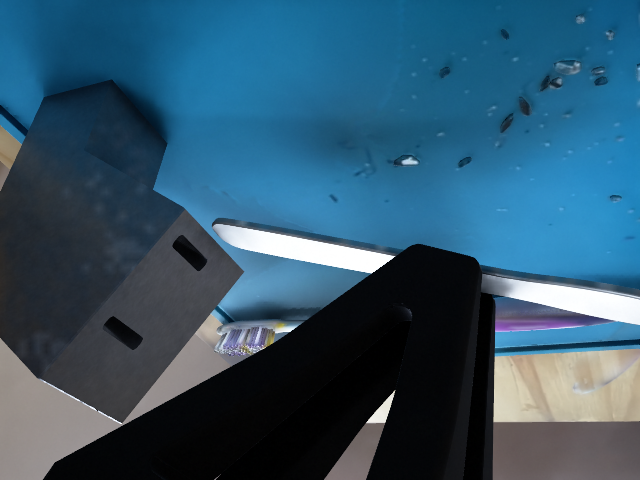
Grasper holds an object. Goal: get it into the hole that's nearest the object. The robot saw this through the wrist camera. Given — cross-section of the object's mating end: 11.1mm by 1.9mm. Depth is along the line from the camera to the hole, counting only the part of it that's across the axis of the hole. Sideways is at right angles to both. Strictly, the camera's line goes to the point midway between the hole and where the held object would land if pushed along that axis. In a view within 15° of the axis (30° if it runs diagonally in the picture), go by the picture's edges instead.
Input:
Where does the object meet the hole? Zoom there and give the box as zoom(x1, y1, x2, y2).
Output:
zoom(110, 130, 320, 340)
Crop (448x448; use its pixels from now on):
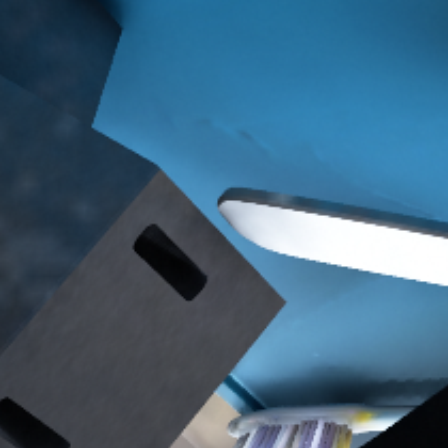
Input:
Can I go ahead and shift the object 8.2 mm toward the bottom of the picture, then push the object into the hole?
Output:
No. Tilt the object's tail end 14 deg toward the bottom of the picture, pivoting on its leading end. Twist it 4 deg anticlockwise, as seen from its tail end. Then make that move, and guide it straight in.
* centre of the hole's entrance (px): [171, 263]
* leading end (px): [226, 214]
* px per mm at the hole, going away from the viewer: 6.3
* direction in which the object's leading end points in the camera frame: [-0.79, -0.14, 0.59]
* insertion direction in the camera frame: [-0.70, -0.36, 0.62]
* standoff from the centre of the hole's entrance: 3.5 mm
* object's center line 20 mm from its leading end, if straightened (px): [339, 279]
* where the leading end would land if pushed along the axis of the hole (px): [208, 204]
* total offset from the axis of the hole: 8.2 mm
